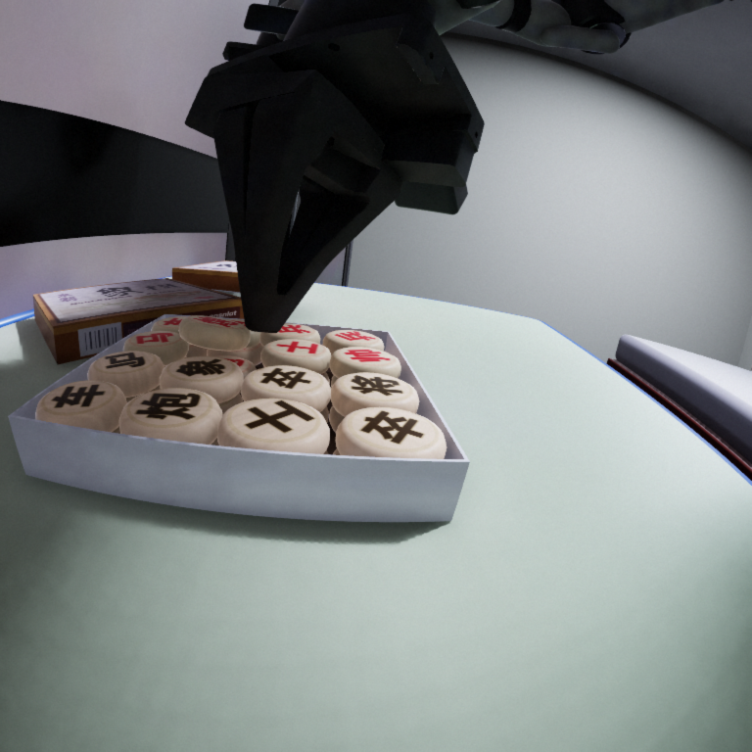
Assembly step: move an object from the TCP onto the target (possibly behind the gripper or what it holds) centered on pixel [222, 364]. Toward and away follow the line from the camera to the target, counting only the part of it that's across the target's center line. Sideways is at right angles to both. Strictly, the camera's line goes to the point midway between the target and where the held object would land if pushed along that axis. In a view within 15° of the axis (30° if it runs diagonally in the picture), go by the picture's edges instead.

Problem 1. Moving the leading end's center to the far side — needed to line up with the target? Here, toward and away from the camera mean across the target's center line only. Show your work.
Leading end at (212, 343), target at (222, 364)
Gap along the axis ≈ 8.8 mm
Pushed straight on, it lands at (213, 366)
Its miss has a component of 1.7 px to the near side
Scale that way ≈ 0.92 px/mm
Offset = 1.7 / 0.92 = 1.8 mm
Answer: Yes
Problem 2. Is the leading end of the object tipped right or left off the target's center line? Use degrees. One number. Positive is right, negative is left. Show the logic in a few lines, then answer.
Leading end at (212, 343)
10 mm back along its center line: (217, 316)
If it were straight, that would be at (213, 316)
The difference has a component of 4.5 px right
At about 2.73 px/mm, that's 4.5 / 2.73 = 1.6 mm
Its top leans asin(1.6 / 10) = 9° that way, so its leading end points left
Answer: -9
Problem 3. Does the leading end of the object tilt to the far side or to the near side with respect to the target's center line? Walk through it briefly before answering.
If it were straight, the object would be seen about 73° from end-on
It's seen about 78° from end-on
Its top leans 78 - 73 = 5° to the far side, so its leading end points to the near side
Answer: Near side
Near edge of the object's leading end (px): (212, 351)
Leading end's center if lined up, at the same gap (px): (222, 341)
